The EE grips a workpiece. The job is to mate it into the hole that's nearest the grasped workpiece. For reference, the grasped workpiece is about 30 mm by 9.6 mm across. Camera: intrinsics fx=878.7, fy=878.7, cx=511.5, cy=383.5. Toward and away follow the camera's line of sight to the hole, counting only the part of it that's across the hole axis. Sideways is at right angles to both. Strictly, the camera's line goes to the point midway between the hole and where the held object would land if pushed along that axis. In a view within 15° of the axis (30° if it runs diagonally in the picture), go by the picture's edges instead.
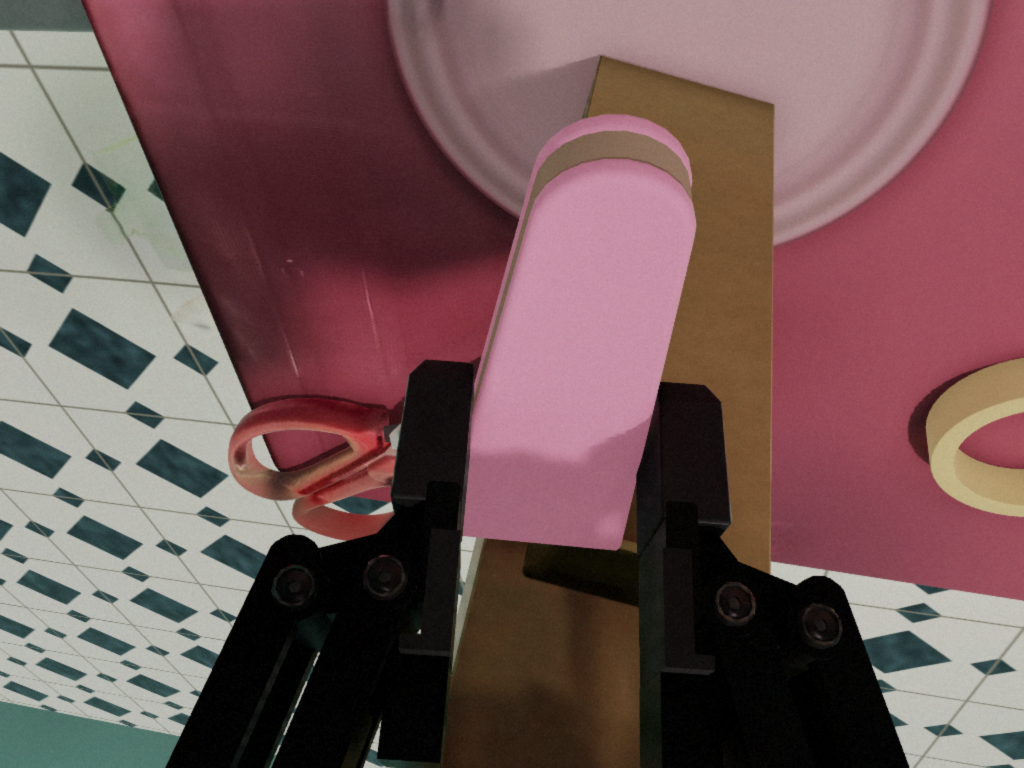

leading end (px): [531, 518]
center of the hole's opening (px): [617, 568]
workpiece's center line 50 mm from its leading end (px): [581, 339]
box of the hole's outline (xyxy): [521, 515, 708, 624]
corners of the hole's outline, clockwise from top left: [533, 515], [708, 562], [704, 624], [521, 575]
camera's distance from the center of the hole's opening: 15.7 cm
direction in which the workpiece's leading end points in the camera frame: [-0.11, 0.57, 0.81]

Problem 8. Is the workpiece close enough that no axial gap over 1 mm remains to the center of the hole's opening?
no
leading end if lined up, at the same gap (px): [625, 556]
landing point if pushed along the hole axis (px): [526, 532]

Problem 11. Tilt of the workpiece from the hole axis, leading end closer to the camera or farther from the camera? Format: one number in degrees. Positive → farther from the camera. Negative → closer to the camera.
4

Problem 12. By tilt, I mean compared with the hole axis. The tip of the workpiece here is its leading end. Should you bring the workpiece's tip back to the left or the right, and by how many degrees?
The left, 3°

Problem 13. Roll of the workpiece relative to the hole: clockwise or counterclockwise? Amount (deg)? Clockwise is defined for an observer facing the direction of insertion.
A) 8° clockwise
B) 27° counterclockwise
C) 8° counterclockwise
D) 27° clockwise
C

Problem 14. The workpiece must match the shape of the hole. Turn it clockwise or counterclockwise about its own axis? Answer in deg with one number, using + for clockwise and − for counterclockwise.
8

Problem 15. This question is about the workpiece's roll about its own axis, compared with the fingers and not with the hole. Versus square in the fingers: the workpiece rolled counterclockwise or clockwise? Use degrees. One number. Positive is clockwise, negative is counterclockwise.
1
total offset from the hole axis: 17.0 mm
